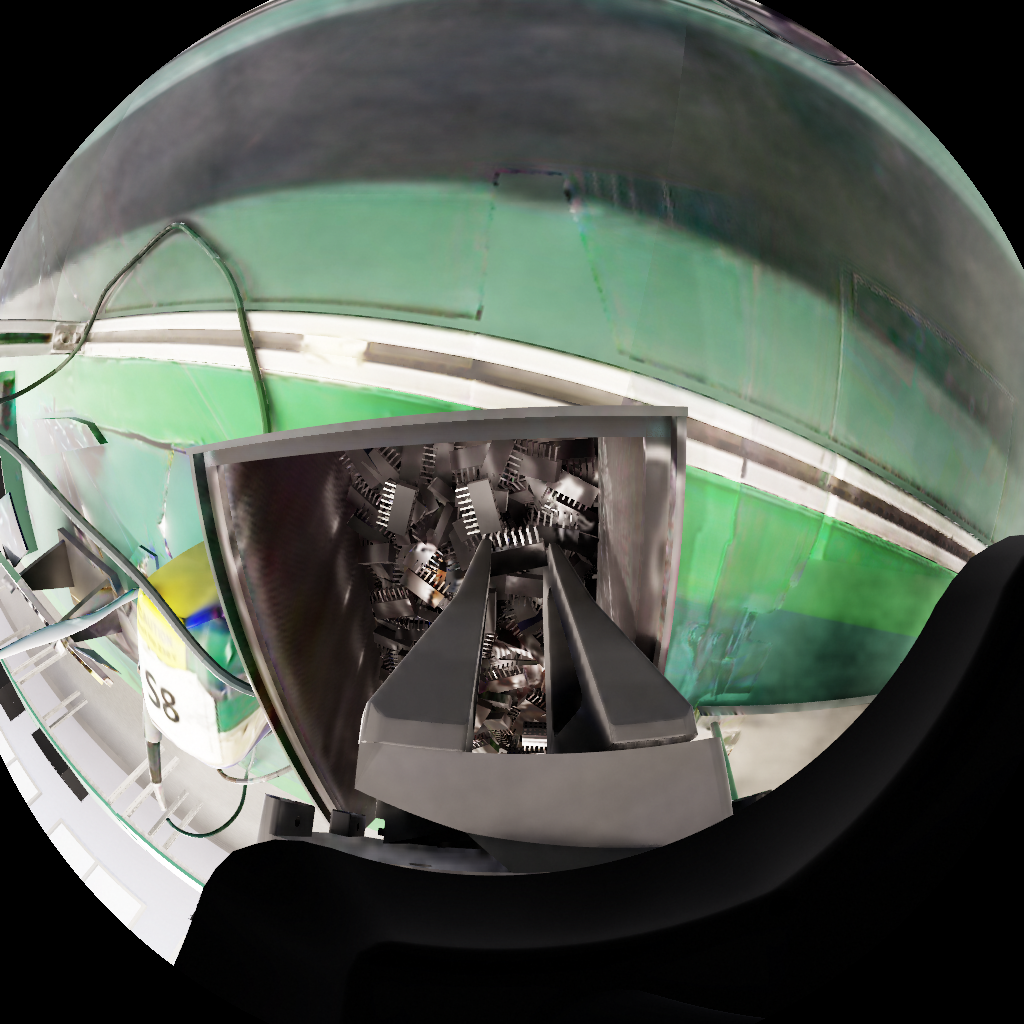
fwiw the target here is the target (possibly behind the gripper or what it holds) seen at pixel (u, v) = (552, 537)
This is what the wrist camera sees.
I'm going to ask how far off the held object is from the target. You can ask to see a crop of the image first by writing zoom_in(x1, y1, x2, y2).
zoom_in(430, 400, 660, 630)
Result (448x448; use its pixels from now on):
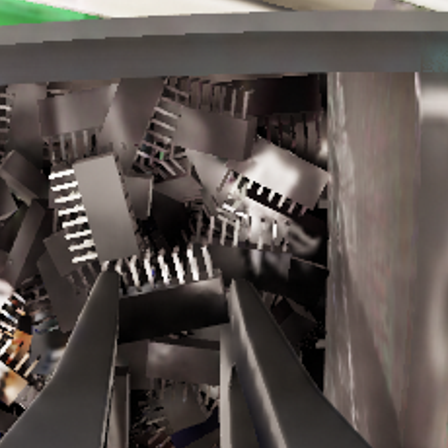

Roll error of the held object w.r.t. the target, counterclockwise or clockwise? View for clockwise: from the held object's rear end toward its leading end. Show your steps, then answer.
Across its leading end, its midline runs from (109, 298) to (221, 275)
Matched to the target, that would run from (107, 280) to (222, 294)
So it's rolled about 20° counterclockwise
Answer: counterclockwise

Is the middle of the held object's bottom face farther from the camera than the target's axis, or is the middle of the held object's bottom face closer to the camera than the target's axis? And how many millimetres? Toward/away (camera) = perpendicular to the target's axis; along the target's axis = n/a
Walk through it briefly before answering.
Leading end at (164, 287), target at (238, 268)
Gap along the axis ≈ 19.3 mm
Pushed straight on, it lands at (173, 255)
Its miss has a component of 4.2 px closer to the camera
Scale that way ≈ 4.72 px/mm
Offset = 4.2 / 4.72 = 0.9 mm
Answer: closer, 0.9 mm

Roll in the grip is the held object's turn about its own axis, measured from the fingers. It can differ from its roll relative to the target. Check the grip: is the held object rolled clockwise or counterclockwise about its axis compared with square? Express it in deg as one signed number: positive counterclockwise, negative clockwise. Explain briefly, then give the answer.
Across its leading end, its midline runs from (109, 298) to (221, 275)
Square in the fingers, that would run from (107, 281) to (222, 293)
So it's rolled about 19° counterclockwise
Answer: 19

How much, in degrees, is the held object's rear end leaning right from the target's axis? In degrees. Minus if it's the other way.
1

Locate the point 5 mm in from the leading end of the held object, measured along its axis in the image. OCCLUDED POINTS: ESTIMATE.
(162, 297)

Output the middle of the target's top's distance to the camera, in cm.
15.4 cm

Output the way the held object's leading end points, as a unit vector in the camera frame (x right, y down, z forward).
[0.09, -0.27, 0.96]

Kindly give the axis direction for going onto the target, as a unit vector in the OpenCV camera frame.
[0.10, -0.25, 0.96]
